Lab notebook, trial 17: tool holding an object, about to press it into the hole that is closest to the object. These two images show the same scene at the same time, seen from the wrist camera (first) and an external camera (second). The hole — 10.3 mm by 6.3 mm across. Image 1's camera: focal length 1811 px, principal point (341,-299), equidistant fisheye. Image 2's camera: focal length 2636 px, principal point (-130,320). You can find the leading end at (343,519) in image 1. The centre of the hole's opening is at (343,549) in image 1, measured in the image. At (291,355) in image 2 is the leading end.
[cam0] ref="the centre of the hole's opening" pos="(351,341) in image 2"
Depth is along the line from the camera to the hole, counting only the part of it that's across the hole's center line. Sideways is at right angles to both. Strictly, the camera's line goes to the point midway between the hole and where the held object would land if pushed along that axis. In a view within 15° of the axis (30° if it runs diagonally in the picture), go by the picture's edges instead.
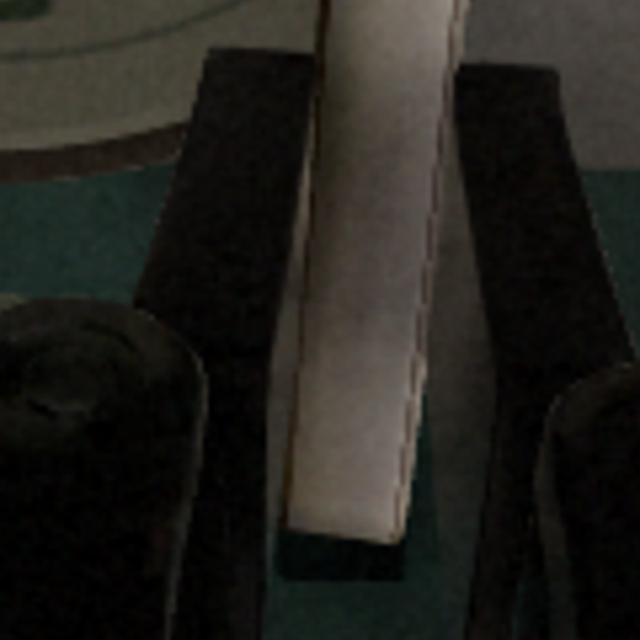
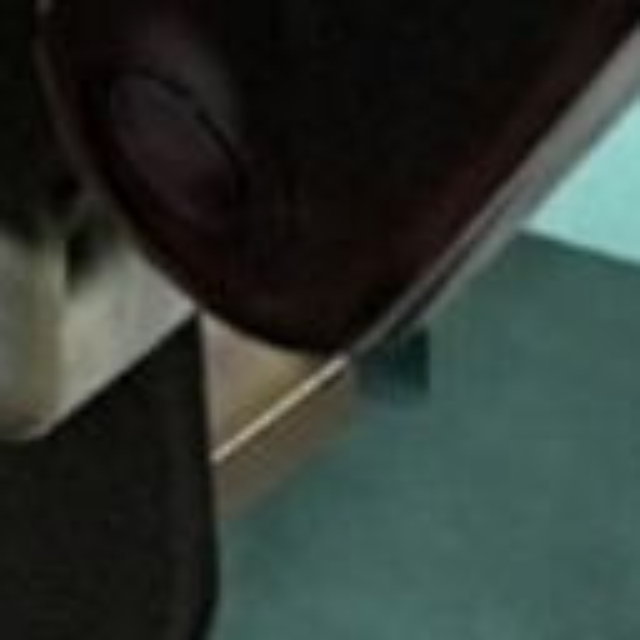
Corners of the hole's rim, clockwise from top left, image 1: (274,519), (408,519), (414,580), (275,580)
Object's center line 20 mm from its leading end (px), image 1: (365,299)
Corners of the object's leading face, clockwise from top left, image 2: (226,283), (361,358), (356,429), (225,353)
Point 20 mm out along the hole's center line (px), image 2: (99,494)
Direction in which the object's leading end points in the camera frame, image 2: [0.73, -0.48, 0.49]
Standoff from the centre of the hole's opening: 5.5 mm
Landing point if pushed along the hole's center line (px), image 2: (355,316)
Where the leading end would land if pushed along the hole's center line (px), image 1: (339,565)

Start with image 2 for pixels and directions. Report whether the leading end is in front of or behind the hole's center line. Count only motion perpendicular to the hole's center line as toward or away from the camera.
In front

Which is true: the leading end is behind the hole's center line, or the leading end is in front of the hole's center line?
In front

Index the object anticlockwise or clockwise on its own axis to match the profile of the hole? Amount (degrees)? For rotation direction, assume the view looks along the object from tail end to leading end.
11° anticlockwise

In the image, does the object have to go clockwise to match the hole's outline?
No.

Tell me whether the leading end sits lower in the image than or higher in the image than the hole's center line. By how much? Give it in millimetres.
1.0 mm higher

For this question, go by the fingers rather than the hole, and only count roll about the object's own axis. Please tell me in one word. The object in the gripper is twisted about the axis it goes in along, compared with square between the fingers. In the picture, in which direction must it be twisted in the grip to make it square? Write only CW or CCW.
CCW

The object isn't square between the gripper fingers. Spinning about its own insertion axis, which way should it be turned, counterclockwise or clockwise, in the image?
counterclockwise

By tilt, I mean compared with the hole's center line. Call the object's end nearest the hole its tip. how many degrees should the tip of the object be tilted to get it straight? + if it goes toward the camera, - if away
-6°

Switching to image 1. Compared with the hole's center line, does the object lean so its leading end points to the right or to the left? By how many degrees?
1° left

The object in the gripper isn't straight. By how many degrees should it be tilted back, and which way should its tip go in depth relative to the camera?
8°, tip away from the camera

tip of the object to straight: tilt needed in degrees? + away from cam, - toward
+8°
